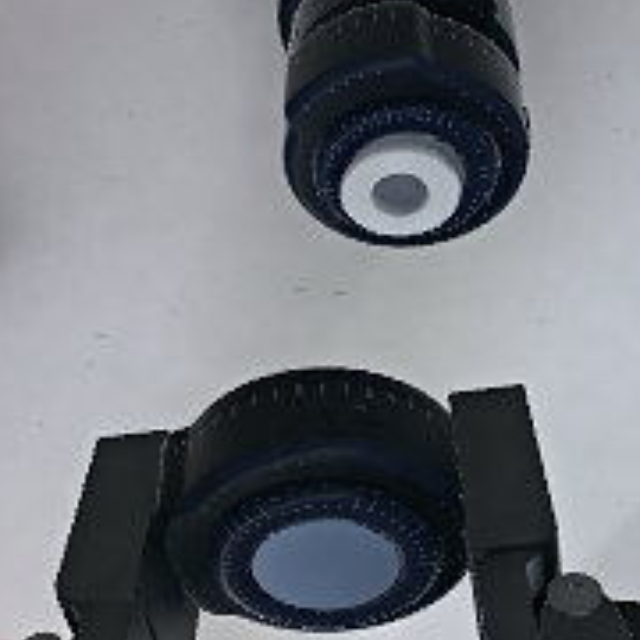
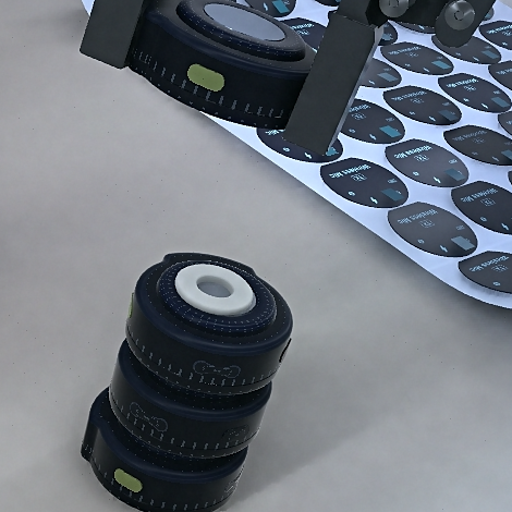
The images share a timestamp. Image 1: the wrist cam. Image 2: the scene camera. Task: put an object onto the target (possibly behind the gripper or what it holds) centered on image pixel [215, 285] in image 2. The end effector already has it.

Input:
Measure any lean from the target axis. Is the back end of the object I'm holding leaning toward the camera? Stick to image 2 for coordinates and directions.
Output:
No.
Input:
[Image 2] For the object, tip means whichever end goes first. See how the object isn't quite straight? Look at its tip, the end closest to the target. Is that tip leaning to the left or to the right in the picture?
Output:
Left
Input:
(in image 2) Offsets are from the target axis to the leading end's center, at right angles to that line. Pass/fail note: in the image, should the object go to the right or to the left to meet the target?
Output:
To the right
